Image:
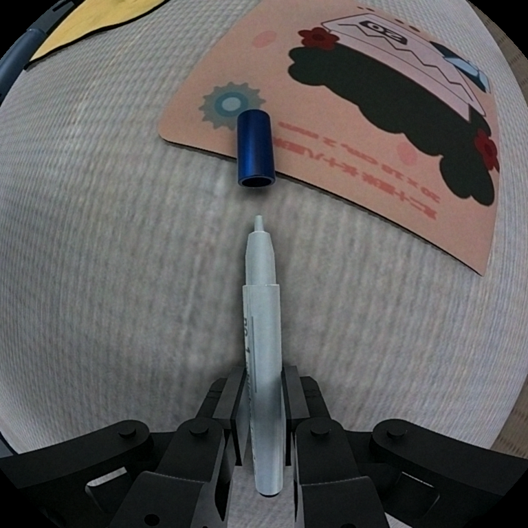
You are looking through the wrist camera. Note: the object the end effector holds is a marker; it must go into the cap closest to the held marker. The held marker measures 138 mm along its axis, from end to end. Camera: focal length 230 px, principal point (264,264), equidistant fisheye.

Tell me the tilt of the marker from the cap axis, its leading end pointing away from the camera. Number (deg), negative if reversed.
5

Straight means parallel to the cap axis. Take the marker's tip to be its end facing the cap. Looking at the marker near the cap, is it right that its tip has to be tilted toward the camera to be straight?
Yes

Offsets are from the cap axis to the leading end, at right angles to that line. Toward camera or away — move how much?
2.3 mm toward the camera.

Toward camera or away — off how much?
2.3 mm away from the camera.

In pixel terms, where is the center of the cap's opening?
(256,182)

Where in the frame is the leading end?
(258,216)

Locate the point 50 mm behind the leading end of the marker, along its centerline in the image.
(263,346)

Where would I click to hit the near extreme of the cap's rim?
(256,177)

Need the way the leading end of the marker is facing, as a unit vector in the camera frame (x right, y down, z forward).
[-0.04, -1.00, 0.07]

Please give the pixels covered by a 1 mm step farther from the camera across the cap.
0.9

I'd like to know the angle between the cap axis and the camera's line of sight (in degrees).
70°

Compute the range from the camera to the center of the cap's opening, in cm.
9.1 cm

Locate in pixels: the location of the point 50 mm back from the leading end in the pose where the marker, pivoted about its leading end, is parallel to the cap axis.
(265,343)

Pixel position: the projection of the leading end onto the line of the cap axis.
(258,215)

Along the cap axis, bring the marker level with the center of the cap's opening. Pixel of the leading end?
(256,184)
